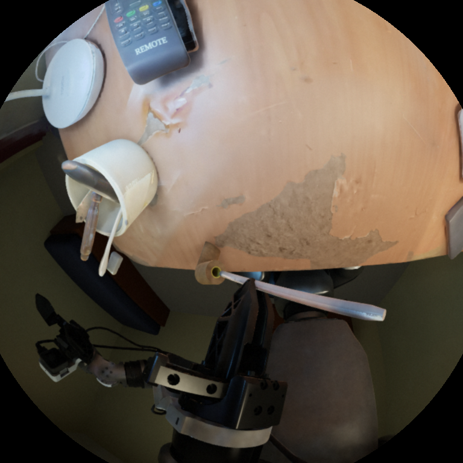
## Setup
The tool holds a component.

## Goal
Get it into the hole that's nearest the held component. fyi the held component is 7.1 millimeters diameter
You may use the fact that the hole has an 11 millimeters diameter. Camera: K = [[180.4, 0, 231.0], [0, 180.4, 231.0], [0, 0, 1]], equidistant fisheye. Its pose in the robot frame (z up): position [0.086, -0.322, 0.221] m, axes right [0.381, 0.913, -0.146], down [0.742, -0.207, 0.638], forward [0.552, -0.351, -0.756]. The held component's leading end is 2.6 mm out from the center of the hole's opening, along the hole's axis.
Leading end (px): (222,273)
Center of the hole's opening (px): (216,272)
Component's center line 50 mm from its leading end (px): (242,280)
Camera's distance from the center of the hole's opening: 20.8 cm
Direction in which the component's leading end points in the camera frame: [-0.42, 0.09, 0.90]
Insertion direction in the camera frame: [-0.57, 0.25, 0.78]
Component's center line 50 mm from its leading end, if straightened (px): (250,270)
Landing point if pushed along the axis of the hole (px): (220,273)
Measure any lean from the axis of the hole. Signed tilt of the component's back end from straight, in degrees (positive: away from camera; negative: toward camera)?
-11°
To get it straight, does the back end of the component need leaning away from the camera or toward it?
Away from the camera
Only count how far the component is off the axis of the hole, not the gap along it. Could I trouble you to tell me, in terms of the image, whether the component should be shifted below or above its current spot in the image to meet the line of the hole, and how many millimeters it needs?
Above, 2 mm
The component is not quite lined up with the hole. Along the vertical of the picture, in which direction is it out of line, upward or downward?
Downward
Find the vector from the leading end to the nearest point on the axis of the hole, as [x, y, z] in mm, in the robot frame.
[-5.4, -3.1, 1.4]
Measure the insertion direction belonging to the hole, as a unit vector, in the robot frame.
[0.40, -0.85, -0.35]
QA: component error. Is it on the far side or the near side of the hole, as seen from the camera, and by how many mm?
Far side, 6 mm
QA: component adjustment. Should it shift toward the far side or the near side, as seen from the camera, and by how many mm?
Near side, 6 mm
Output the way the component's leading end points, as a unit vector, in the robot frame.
[0.41, -0.72, -0.57]
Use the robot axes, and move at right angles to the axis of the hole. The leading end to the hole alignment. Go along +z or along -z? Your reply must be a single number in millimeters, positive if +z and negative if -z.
1
